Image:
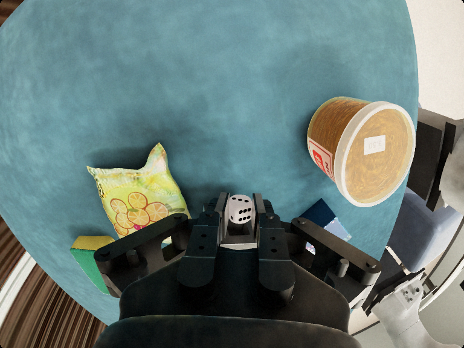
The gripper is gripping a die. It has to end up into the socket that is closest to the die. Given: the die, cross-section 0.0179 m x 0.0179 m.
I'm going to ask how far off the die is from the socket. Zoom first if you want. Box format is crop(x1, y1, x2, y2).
crop(180, 170, 280, 270)
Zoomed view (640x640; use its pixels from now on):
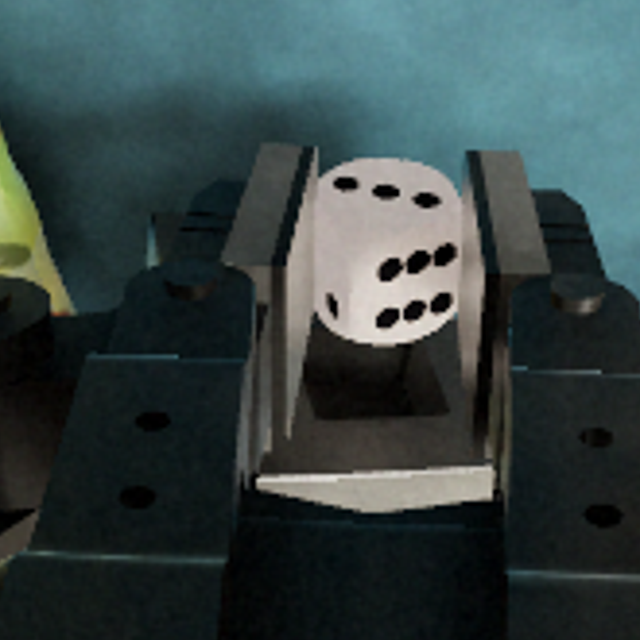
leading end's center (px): (381, 304)
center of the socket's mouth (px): (368, 371)
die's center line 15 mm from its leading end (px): (385, 210)
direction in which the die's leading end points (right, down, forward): [-0.01, 0.91, 0.42]
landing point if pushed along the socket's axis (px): (368, 360)
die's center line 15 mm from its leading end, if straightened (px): (401, 212)
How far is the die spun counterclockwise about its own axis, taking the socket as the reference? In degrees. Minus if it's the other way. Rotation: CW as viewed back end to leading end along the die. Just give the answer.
13
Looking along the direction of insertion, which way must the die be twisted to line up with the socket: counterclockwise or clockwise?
clockwise
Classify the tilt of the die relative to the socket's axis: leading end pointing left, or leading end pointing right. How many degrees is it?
right, 8°
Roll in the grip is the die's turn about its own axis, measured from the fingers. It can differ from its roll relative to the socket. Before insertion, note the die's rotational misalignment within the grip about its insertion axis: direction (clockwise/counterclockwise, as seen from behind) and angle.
Counterclockwise, 28°
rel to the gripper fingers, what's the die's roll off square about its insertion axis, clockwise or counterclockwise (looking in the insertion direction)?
counterclockwise
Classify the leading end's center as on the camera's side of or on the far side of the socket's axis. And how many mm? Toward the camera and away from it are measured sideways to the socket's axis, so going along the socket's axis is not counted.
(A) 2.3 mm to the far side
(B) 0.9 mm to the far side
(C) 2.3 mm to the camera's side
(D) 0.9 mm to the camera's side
A
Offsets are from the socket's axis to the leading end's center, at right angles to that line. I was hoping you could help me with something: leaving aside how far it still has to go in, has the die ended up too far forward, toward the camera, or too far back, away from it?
back
